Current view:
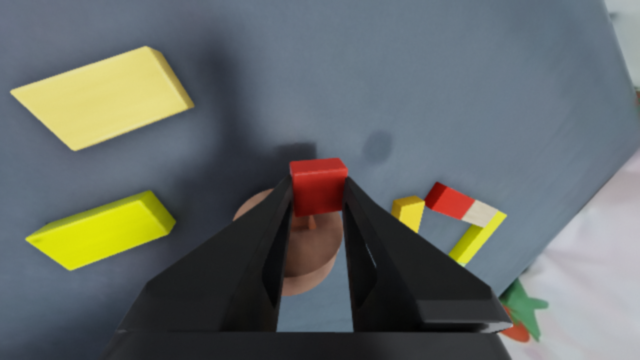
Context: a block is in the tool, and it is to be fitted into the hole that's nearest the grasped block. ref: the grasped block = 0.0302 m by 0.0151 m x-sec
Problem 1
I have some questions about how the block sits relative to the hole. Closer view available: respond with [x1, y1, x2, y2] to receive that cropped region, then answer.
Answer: [220, 100, 400, 280]
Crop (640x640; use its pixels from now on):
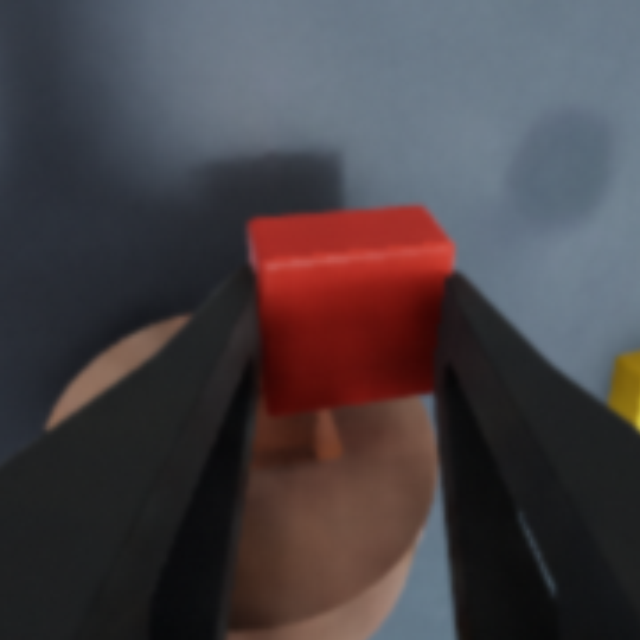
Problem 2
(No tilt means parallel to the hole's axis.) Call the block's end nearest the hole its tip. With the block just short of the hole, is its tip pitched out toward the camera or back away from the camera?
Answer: Out toward the camera
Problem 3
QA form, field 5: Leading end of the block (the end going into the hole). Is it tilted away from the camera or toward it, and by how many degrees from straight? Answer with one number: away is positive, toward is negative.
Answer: -6°
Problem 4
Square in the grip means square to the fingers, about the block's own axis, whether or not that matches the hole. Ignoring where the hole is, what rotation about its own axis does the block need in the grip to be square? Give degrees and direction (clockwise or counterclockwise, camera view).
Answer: 14° clockwise
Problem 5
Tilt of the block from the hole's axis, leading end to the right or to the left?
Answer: right
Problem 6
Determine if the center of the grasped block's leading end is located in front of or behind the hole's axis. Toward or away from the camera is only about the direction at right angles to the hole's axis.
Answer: behind
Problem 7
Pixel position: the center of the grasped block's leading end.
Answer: (345, 380)
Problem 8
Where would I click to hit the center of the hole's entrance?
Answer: (248, 431)
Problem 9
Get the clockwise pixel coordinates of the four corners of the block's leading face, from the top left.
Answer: (255, 365), (411, 344), (439, 395), (266, 421)
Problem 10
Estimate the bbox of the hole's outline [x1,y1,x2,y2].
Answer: [155, 387, 344, 484]
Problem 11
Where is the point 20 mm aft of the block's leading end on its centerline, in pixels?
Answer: (347, 285)
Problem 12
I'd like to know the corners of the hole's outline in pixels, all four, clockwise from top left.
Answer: (155, 406), (321, 387), (344, 456), (160, 484)
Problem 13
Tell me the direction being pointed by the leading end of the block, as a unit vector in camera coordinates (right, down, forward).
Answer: [-0.03, 0.85, 0.53]
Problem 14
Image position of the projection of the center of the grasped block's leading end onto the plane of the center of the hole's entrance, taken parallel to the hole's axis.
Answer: (335, 431)
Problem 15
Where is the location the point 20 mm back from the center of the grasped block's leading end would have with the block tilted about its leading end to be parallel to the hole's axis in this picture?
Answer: (360, 293)
